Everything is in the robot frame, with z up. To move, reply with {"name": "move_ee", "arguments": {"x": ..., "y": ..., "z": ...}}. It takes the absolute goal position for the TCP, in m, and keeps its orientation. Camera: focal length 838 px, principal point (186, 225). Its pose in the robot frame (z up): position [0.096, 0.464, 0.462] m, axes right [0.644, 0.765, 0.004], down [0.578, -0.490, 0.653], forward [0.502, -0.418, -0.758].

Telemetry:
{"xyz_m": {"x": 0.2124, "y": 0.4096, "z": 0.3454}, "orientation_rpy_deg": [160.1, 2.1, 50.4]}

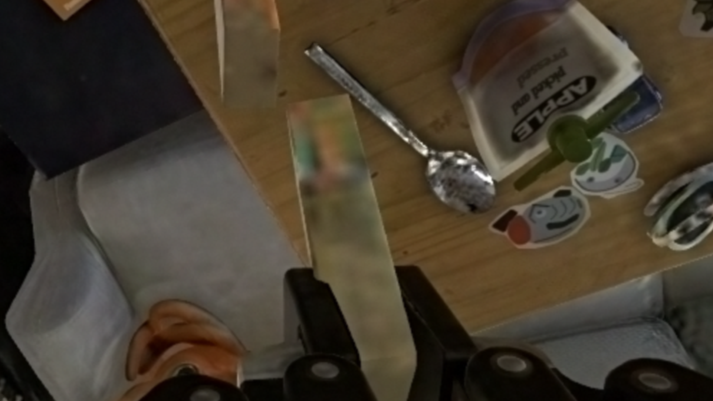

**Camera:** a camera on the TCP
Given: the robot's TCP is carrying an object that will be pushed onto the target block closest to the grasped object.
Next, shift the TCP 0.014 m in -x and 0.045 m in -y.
{"name": "move_ee", "arguments": {"x": 0.1984, "y": 0.3646, "z": 0.3454}}
